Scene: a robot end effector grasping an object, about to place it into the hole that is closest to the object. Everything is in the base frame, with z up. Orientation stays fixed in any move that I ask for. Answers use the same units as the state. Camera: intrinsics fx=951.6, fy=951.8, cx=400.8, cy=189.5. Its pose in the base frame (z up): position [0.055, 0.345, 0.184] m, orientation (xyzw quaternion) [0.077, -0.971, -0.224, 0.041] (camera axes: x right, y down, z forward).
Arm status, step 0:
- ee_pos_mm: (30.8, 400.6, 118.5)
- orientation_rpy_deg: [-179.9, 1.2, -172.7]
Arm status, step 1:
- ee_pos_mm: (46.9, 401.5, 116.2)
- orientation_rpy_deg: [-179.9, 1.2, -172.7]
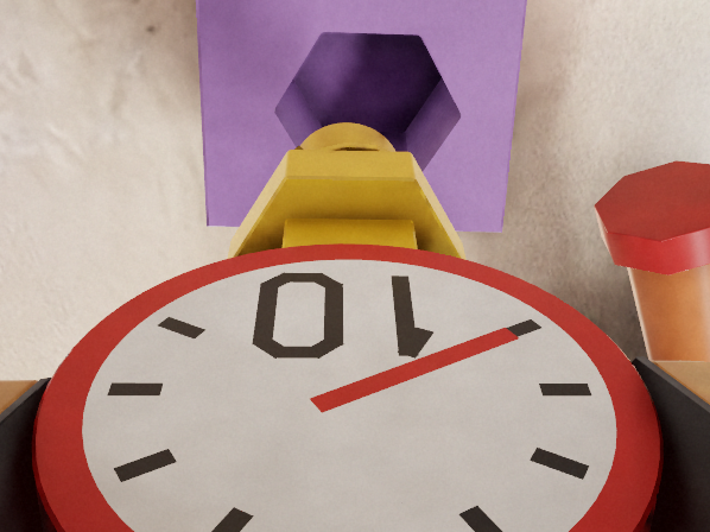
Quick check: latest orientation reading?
[-179.9, 1.2, -172.7]
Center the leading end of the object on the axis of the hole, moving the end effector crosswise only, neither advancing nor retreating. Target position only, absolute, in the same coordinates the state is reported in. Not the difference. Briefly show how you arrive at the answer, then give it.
Now at (46.9, 401.5, 116.2)
Move by (-3.3, -0.7, 0.0)
x: 46.9 - 3.3 = 43.6
y: 401.5 - 0.7 = 400.8
z: 116.2 + 0.0 = 116.2
Answer: (43.6, 400.8, 116.2)
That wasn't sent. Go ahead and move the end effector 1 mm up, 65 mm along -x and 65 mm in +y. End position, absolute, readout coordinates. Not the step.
(-18.1, 466.5, 117.2)
